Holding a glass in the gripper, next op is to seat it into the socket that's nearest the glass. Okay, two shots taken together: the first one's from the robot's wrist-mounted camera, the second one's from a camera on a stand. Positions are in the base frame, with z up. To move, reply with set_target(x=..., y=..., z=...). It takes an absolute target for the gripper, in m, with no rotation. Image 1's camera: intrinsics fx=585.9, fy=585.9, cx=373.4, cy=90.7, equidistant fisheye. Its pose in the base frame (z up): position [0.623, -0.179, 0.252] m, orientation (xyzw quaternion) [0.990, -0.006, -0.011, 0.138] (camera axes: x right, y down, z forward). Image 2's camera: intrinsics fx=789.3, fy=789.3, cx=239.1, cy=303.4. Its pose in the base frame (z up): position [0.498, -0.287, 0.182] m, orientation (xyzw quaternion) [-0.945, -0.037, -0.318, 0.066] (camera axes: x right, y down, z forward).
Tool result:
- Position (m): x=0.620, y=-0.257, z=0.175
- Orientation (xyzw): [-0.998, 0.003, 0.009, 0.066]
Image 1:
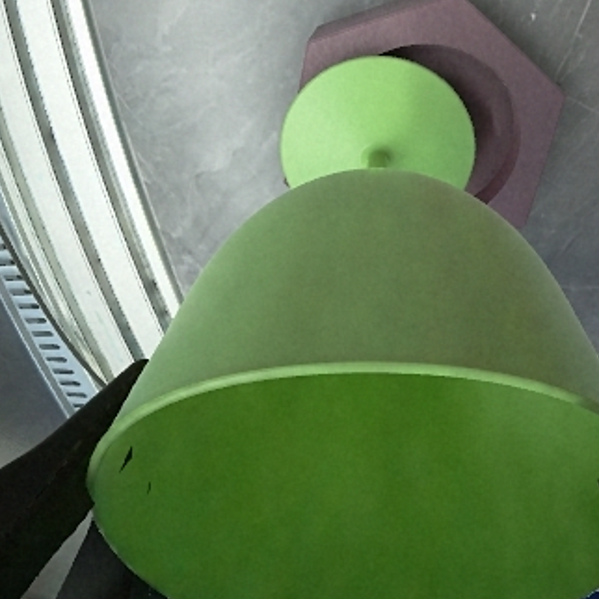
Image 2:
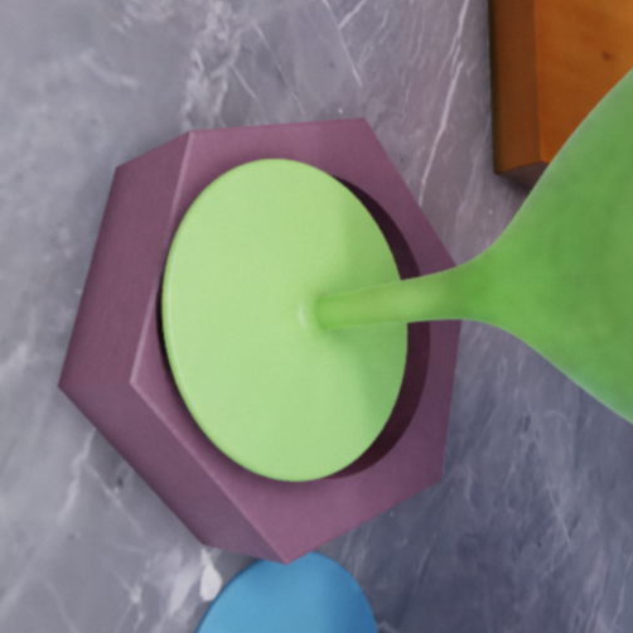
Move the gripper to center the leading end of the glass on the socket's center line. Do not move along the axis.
set_target(x=0.638, y=-0.256, z=0.175)
